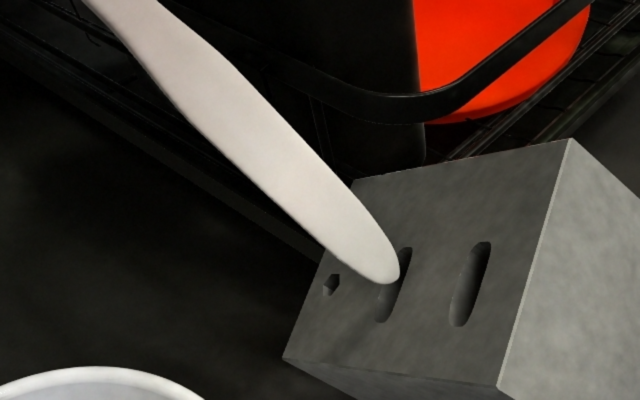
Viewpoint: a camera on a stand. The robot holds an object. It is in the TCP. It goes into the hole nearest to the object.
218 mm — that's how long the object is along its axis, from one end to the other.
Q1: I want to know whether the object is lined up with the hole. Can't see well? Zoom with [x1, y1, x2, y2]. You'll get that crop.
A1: [180, 130, 440, 390]
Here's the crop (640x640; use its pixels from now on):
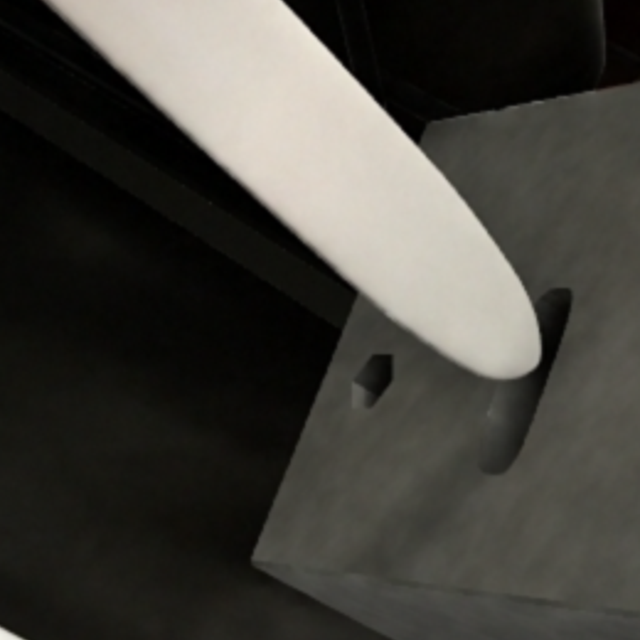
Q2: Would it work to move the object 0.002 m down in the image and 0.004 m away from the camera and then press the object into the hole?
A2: Not yet. Tilt the object's back end 9° down in the image and 4° away from the camera, pivoting on its leading end. Then make that move, and guide it straight in.
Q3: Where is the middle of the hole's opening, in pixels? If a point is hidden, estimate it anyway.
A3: (522, 379)
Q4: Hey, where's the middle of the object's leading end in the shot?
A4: (531, 362)
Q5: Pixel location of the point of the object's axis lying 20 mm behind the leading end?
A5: (403, 237)
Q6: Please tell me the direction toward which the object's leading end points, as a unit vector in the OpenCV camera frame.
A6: [0.62, 0.60, 0.51]
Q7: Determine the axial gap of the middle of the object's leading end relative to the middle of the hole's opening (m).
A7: 0.003
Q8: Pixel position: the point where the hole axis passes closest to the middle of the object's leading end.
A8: (503, 366)
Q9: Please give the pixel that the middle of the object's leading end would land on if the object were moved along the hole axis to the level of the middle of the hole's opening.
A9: (551, 375)
